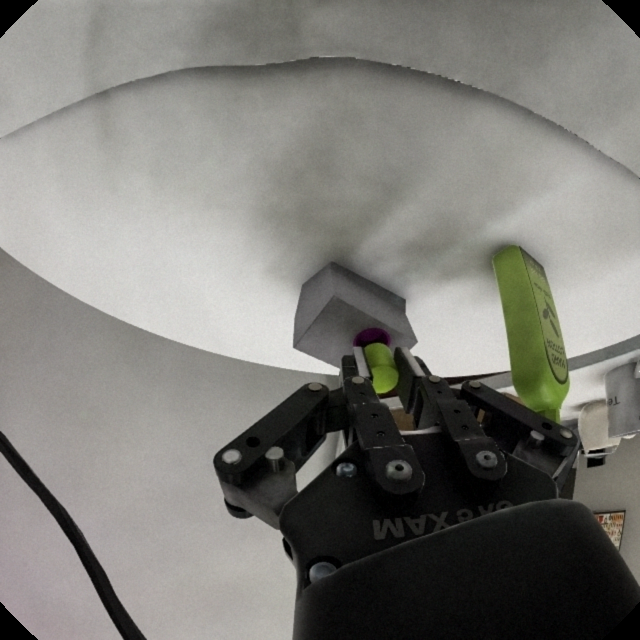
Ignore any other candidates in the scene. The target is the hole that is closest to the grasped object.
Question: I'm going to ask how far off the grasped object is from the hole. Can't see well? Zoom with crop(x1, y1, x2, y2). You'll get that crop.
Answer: crop(320, 280, 440, 400)
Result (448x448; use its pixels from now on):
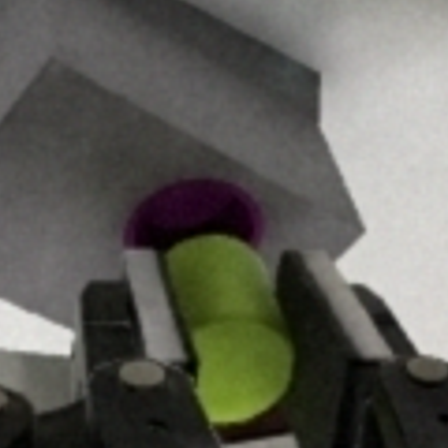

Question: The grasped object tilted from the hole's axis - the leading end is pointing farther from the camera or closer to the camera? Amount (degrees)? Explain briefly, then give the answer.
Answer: Leading end at [207, 286]
20 mm back along its center line: [229, 358]
If it were straight, that would be at [230, 378]
The difference has a component of 17.1 px closer to the camera
At about 4.38 px/mm, that's 17.1 / 4.38 = 3.9 mm
Its tail end leans asin(3.9 / 20) = 11° that way, so its leading end points farther from the camera
Final answer: 11 degrees farther
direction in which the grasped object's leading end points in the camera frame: [0.00, -0.42, 0.91]

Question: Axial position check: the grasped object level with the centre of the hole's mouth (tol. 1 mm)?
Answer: no
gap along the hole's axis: 15.0 mm
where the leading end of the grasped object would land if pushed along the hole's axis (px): [192, 226]
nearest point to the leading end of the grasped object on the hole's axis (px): [209, 294]
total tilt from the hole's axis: 11 degrees
